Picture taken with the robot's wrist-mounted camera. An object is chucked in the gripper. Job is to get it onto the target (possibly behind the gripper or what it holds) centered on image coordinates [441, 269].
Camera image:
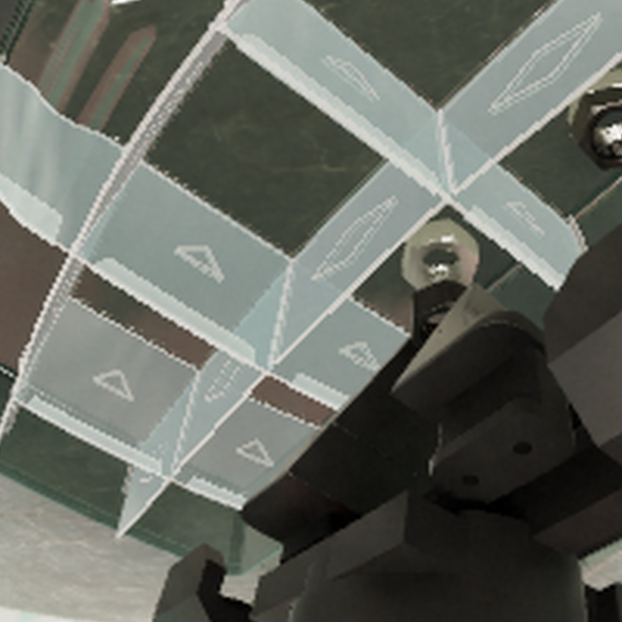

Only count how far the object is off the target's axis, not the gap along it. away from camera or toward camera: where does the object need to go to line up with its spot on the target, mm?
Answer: toward camera, 2.1 mm
